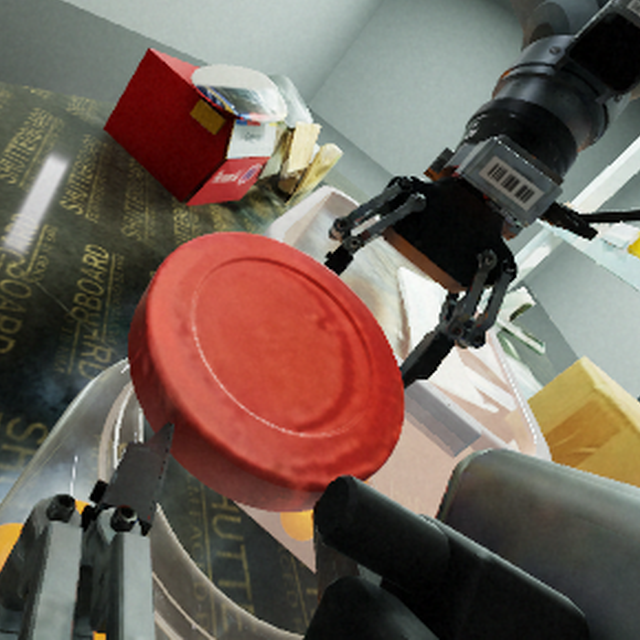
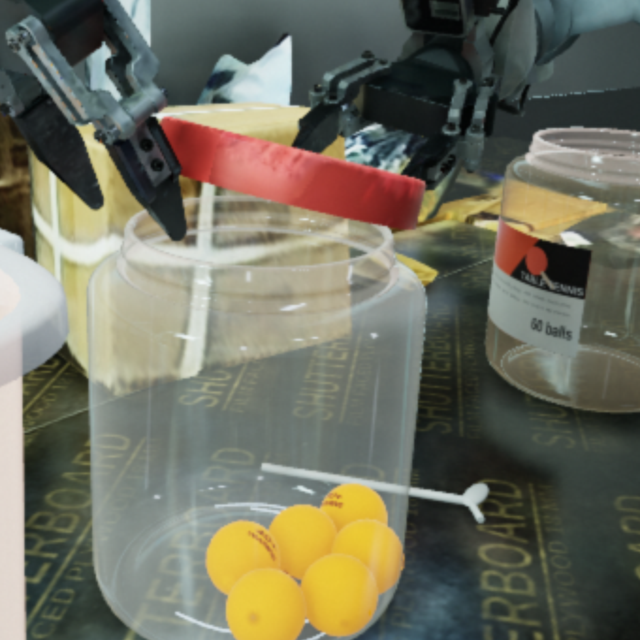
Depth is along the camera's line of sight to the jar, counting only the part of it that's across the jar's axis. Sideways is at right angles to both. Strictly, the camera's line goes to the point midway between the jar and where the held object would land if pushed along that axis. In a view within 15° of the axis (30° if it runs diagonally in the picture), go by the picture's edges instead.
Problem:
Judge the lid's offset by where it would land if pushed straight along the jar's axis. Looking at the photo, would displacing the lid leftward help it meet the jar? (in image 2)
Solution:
Yes
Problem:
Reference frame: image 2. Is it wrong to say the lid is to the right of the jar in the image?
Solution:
No
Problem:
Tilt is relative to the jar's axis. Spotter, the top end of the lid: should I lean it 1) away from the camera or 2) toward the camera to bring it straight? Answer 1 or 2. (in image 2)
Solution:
2
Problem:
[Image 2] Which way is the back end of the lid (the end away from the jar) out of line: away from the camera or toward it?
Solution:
Away from the camera
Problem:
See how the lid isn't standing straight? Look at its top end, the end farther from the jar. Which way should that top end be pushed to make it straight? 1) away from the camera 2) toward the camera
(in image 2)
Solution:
2
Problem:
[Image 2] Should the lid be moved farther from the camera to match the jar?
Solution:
Yes
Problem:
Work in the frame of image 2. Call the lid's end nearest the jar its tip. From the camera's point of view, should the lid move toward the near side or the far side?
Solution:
Toward the far side.
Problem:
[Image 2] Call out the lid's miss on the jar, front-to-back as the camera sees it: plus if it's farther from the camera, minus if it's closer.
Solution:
-33.1 mm
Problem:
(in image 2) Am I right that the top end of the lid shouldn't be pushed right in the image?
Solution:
Yes
